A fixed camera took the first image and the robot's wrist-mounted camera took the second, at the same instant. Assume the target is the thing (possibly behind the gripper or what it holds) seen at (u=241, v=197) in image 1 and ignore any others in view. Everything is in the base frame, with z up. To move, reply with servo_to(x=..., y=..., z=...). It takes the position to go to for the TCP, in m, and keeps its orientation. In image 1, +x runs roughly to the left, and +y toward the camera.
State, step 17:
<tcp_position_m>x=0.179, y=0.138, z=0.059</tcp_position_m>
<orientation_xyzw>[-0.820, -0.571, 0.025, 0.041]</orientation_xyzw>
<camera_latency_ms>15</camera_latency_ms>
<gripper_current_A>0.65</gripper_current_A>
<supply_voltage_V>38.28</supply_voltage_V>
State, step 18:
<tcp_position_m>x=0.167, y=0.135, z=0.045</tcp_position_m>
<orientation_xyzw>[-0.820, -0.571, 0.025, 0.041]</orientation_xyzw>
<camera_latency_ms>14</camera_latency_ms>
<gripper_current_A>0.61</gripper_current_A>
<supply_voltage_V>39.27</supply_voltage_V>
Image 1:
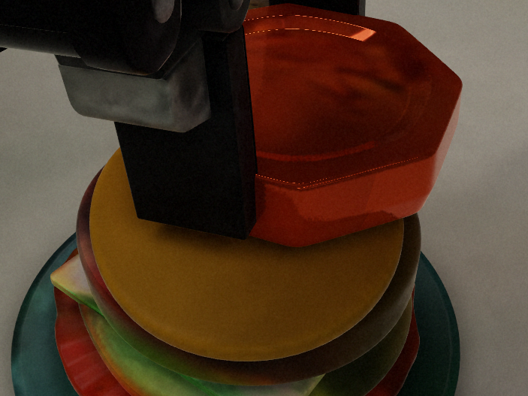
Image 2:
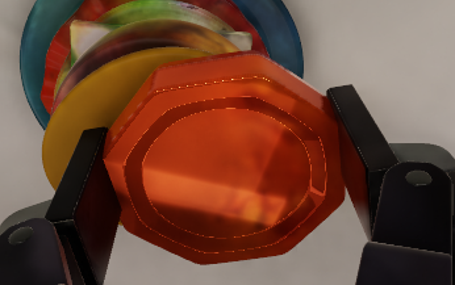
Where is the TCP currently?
x=0.167, y=0.135, z=0.045
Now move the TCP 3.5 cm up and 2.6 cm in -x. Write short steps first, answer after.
Now at x=0.167, y=0.135, z=0.045
Move by x=-0.026, y=0.000, z=0.035
x: 0.167 - 0.026 = 0.141
y: 0.135 + 0.000 = 0.135
z: 0.045 + 0.035 = 0.080
=> servo_to(x=0.141, y=0.135, z=0.080)
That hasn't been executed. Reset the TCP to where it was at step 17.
servo_to(x=0.179, y=0.138, z=0.059)
